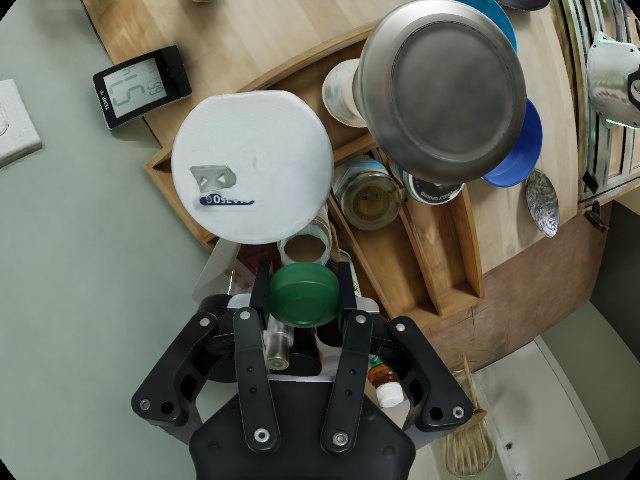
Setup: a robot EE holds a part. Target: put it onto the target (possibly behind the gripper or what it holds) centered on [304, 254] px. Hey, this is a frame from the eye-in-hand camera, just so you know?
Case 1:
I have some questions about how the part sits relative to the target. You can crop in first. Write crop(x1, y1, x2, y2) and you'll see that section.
crop(250, 210, 370, 330)
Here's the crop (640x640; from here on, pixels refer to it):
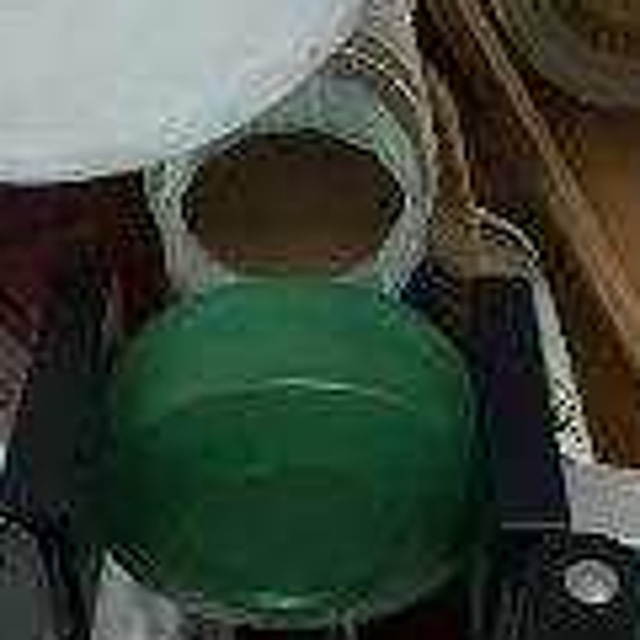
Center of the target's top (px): (292, 236)
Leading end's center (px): (290, 410)
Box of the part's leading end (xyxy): [106, 274, 472, 523]
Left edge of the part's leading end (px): (107, 411)
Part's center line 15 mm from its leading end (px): (291, 518)
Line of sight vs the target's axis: 33 degrees
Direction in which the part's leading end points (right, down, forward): [-0.05, -0.61, 0.79]
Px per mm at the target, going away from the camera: 6.5
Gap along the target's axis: 35 mm
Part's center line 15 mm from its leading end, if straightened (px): (291, 506)
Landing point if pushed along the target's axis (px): (288, 235)
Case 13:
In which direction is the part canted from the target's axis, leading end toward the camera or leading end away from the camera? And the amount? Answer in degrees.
Toward, 7 degrees
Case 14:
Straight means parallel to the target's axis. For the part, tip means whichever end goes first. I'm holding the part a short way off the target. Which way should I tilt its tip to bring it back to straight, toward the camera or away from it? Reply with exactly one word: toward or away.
away
